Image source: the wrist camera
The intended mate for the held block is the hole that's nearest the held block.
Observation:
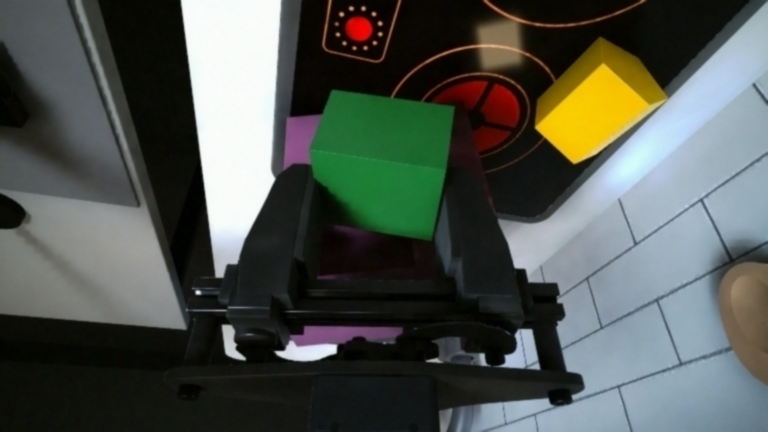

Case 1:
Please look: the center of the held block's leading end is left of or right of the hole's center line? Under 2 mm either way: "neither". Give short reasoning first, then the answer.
Leading end at (383, 201), hole at (362, 238)
Gap along the axis ≈ 24.9 mm
Pushed straight in, it lands at (386, 238)
Its miss has a component of 23.5 px right
Scale that way ≈ 2.46 px/mm
Offset = 23.5 / 2.46 = 9.6 mm
Final answer: Right
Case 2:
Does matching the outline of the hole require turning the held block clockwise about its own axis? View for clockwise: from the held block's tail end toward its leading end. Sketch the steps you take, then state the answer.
Across its leading end, its midline runs from (331, 193) to (435, 210)
Matched to the hole, that would run from (329, 205) to (435, 198)
So it's rolled about 15° clockwise
Final answer: No
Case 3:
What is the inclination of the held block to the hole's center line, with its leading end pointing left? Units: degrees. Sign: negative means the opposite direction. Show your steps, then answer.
Leading end at (383, 201)
30 mm back along its center line: (384, 143)
If it were straight, that would be at (377, 142)
The difference has a component of 6.7 px right
At about 3.3 px/mm, that's 6.7 / 3.3 = 2.0 mm
Its tail end leans asin(2.0 / 30) = 4° that way, so its leading end points left
Final answer: 4
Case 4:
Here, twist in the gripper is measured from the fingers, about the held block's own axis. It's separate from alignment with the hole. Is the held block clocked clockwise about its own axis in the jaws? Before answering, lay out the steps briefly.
Across its leading end, its midline runs from (331, 193) to (435, 210)
Square in the fingers, that would run from (329, 201) to (436, 202)
So it's rolled about 10° clockwise
Final answer: Yes
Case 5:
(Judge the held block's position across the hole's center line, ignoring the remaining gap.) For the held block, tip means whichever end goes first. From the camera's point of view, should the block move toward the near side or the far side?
Toward the far side.
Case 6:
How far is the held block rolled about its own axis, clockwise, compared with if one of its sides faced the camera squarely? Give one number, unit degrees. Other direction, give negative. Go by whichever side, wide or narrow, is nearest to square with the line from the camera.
9
